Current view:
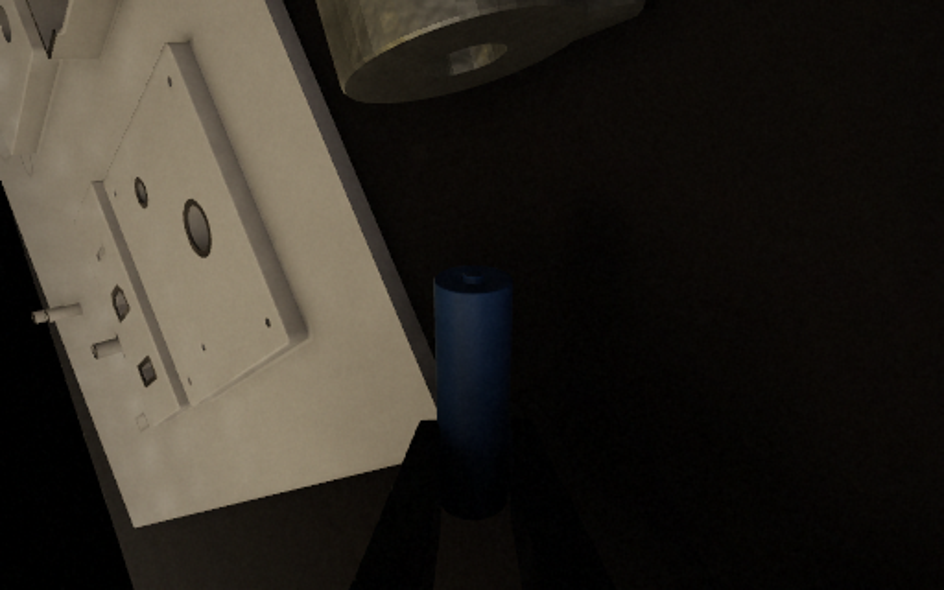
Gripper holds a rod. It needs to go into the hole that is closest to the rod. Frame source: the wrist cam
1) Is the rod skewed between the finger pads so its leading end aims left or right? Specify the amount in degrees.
0 degrees
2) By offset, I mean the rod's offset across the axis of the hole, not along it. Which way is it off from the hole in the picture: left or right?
Left
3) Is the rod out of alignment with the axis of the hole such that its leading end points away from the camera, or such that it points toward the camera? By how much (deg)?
18 degrees toward
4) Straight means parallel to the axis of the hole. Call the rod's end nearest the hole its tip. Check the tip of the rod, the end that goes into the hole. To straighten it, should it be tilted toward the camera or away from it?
Away from it
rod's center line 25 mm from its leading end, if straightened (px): (509, 404)
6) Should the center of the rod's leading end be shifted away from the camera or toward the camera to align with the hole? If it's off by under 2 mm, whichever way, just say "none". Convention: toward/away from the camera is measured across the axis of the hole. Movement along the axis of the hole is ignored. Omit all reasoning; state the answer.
none
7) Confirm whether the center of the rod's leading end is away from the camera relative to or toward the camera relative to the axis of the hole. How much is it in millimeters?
0.6 mm toward
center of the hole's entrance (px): (465, 60)
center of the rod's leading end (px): (473, 273)
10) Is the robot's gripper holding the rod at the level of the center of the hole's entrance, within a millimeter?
no
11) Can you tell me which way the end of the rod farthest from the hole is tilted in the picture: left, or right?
Left
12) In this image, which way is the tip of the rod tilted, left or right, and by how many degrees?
Right, 15 degrees
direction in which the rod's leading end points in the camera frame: [0.00, -0.92, -0.38]
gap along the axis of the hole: 36.6 mm
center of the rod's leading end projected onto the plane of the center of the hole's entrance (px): (417, 73)
